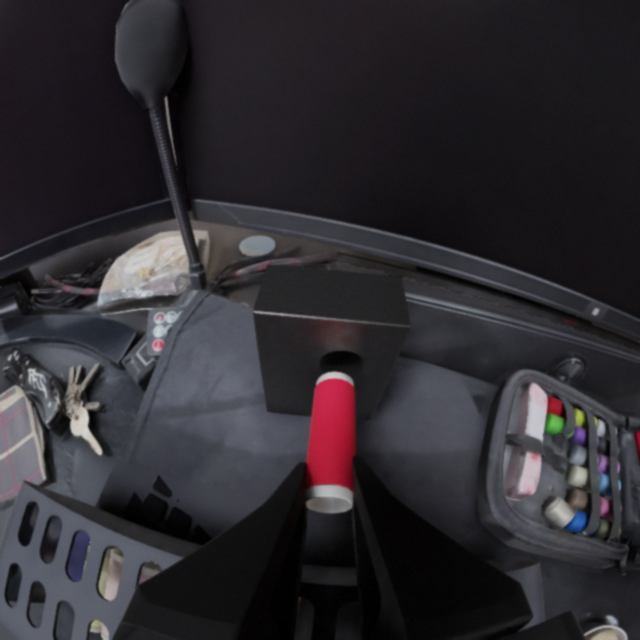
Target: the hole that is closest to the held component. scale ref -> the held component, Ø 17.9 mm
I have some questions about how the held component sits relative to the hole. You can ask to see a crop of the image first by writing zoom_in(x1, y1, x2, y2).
zoom_in(200, 290, 450, 540)
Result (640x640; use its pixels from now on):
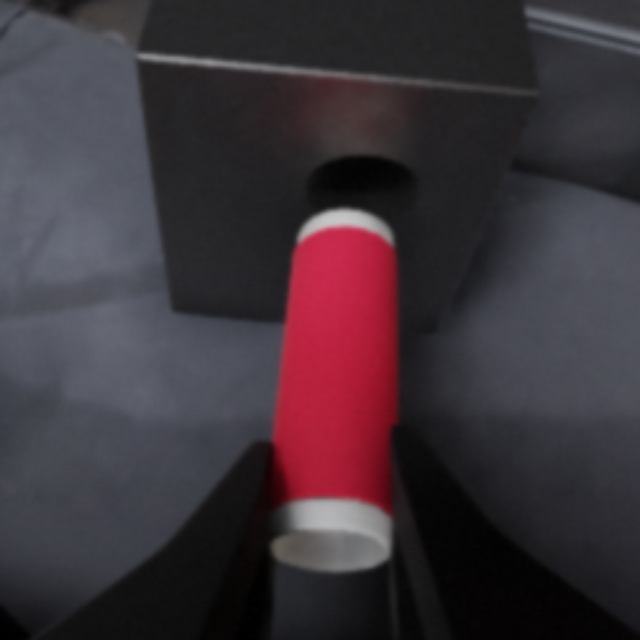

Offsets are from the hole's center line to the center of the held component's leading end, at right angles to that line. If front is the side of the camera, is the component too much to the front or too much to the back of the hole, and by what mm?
Too much to the back, 1.6 mm.

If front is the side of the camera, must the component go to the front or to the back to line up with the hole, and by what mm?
To the front, 1.6 mm.

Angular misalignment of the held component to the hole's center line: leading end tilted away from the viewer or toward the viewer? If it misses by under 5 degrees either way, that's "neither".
away

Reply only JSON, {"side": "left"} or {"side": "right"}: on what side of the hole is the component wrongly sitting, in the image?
{"side": "left"}

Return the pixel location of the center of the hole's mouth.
(363, 190)

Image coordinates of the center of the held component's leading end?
(346, 241)

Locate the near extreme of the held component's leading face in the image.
(347, 207)

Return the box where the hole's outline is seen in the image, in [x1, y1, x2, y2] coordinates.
[305, 155, 420, 222]

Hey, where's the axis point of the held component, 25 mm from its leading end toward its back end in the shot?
(340, 357)

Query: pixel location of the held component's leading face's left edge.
(297, 240)

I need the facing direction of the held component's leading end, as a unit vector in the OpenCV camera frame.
[0.07, -0.57, 0.82]

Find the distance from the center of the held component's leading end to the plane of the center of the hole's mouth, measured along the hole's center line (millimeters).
10.0 mm

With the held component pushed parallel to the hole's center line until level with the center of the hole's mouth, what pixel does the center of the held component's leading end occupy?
(348, 195)
